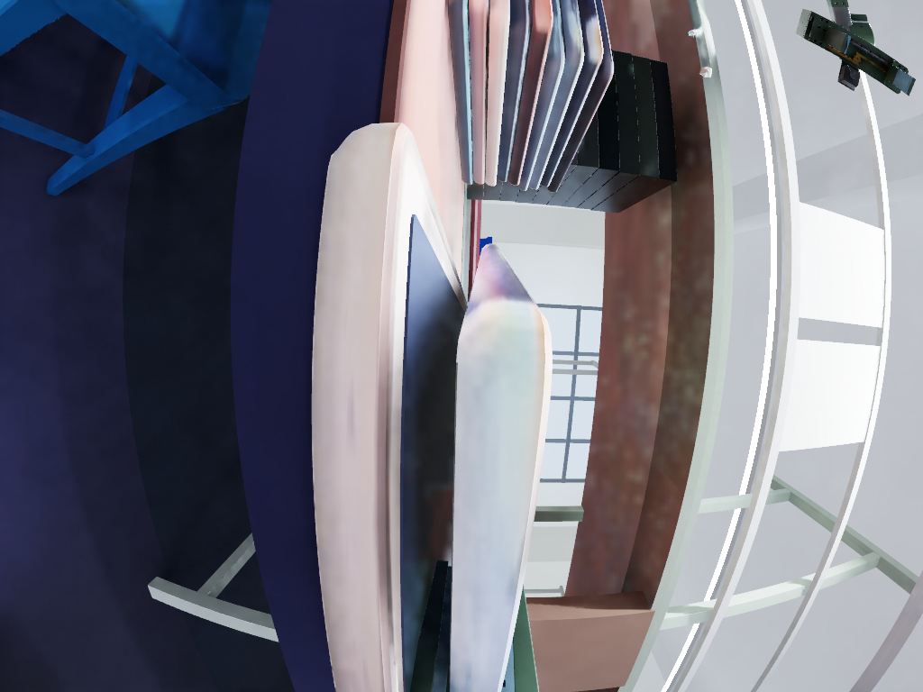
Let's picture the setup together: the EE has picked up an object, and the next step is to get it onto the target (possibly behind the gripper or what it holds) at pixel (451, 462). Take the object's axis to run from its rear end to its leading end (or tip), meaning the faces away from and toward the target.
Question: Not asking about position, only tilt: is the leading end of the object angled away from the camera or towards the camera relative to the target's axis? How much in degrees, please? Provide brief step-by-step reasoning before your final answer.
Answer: If it were straight, the object would be seen about 90° from end-on
It's seen about 89° from end-on
Its rear end leans 90 - 89 = 1° towards the camera, so its leading end points away from the camera
Answer: 1° away

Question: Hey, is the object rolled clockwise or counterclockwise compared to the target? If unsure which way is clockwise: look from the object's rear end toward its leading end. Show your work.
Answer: Across its leading end, its midline runs from [466, 556] to [478, 257]
Matched to the target, that would run from [464, 580] to [479, 261]
So it's rolled about 15° counterclockwise
Answer: counterclockwise

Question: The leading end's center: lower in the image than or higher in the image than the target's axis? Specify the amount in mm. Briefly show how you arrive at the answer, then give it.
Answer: Leading end at [472, 433], target at [451, 462]
Gap along the axis ≈ 9.5 mm
Pushed straight on, it lands at [453, 432]
Its miss has a component of 29.1 px up in the image
Scale that way ≈ 1.97 px/mm
Offset = 29.1 / 1.97 = 14.8 mm
Answer: 14.8 mm higher

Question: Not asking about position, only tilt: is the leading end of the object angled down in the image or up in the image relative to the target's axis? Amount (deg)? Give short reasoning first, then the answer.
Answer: Leading end at [472, 433]
10 mm back along its center line: [491, 434]
If it were straight, that would be at [491, 434]
The difference has a component of 0.0 px down in the image
At about 1.92 px/mm, that's 0.0 / 1.92 = 0.0 mm
Its rear end leans asin(0.0 / 10) = 0° that way
Answer: 0°

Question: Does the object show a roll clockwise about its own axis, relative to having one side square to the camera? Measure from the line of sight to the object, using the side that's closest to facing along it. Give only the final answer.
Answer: no

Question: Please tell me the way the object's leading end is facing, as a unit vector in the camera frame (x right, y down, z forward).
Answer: [-1.00, -0.04, 0.05]
